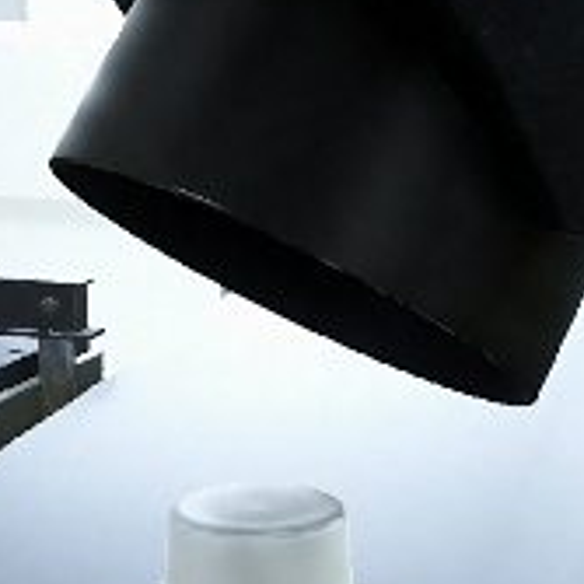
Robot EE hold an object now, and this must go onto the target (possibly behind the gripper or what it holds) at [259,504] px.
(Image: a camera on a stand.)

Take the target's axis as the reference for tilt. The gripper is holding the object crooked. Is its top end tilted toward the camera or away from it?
away
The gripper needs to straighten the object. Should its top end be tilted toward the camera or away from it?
toward
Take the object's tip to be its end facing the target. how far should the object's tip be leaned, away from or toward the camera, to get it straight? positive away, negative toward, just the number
+18.9°
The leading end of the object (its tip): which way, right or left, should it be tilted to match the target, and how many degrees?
Right, 25.8°
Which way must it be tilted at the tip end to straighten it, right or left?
right
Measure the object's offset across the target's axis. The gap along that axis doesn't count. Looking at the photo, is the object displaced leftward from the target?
No
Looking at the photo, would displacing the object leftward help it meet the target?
Yes
